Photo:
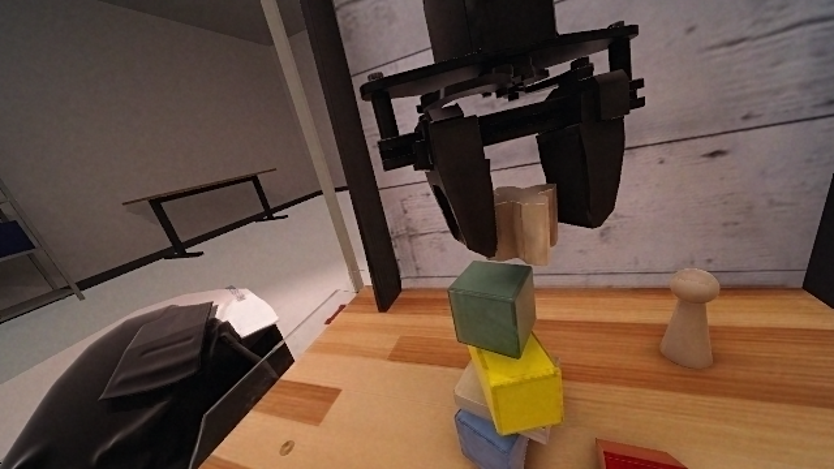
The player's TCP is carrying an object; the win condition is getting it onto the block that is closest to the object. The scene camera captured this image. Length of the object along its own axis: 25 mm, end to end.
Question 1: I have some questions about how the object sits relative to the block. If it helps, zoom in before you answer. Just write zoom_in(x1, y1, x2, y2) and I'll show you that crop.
zoom_in(400, 150, 700, 450)
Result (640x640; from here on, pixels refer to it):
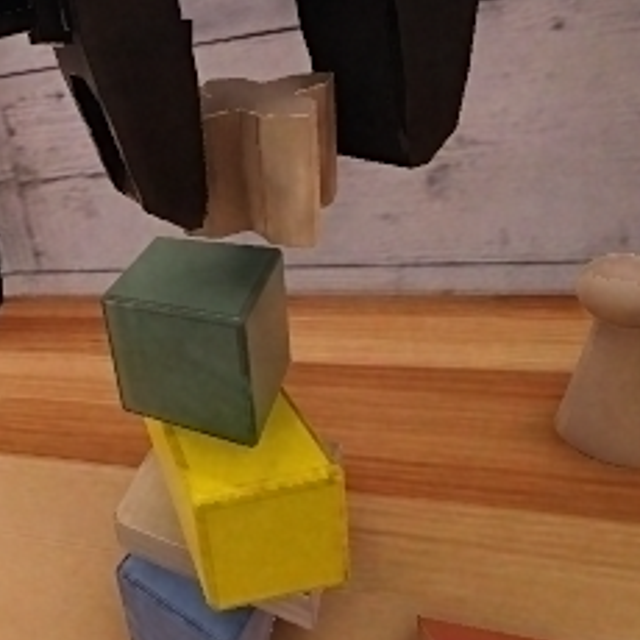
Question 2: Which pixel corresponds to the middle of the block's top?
(191, 270)
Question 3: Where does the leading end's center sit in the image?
(261, 212)
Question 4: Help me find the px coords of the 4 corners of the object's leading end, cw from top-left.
(220, 184), (338, 189), (315, 250), (181, 236)
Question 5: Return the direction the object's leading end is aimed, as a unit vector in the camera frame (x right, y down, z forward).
[0.22, 0.91, 0.36]
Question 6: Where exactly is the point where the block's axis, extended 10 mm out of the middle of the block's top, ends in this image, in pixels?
(185, 227)
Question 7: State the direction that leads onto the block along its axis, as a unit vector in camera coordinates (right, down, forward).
[0.21, 0.92, 0.32]
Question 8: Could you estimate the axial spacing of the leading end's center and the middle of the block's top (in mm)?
9.5 mm
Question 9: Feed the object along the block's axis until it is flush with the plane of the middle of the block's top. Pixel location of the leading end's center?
(265, 254)
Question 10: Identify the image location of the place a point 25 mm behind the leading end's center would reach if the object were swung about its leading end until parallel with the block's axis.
(249, 93)
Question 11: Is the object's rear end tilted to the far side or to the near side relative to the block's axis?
Near side
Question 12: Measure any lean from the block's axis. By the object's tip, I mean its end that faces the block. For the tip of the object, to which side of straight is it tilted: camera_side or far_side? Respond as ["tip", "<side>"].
["tip", "far_side"]
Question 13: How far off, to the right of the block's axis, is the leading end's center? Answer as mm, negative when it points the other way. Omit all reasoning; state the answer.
14.9
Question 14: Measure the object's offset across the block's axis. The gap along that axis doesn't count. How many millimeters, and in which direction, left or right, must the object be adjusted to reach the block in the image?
14.9 mm, left
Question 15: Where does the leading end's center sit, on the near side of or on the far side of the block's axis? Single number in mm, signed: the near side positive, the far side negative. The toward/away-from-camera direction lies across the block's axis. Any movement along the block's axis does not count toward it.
-4.6
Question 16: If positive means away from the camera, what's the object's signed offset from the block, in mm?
+4.6 mm
